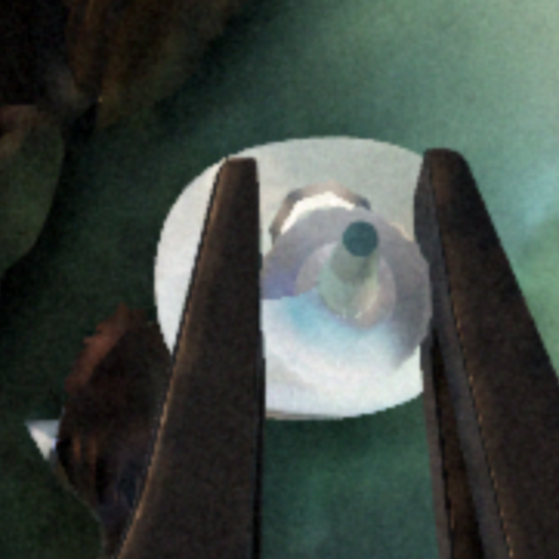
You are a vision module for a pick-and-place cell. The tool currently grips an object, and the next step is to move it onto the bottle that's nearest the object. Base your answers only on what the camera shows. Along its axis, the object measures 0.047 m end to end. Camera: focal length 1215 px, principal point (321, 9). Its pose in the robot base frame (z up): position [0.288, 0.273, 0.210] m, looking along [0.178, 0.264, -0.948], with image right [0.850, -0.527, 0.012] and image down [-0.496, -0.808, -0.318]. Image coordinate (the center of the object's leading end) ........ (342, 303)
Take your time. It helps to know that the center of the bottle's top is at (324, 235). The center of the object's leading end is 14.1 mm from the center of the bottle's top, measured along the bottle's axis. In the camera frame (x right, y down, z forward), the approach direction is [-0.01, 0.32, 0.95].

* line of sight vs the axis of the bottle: 8°
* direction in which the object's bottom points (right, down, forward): [-0.01, 0.32, 0.95]
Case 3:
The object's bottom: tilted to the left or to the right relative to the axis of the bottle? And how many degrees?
0°
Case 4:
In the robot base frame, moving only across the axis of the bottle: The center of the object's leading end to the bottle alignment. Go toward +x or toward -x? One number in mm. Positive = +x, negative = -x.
3.2
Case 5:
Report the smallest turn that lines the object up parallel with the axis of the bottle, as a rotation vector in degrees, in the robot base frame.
[0, 0, 0]
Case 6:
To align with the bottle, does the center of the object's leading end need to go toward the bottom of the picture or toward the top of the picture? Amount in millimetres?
8.6 mm up
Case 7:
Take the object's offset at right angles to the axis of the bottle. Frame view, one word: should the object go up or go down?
up
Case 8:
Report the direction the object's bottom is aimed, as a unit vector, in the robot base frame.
[0.01, 0.00, -1.00]
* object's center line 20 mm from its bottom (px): (347, 282)
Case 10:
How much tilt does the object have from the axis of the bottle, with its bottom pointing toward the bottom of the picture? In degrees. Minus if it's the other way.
0
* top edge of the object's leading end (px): (341, 219)
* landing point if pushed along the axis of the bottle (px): (338, 315)
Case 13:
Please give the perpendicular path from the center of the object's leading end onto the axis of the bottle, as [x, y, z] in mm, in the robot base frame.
[3.2, 8.1, 0.0]
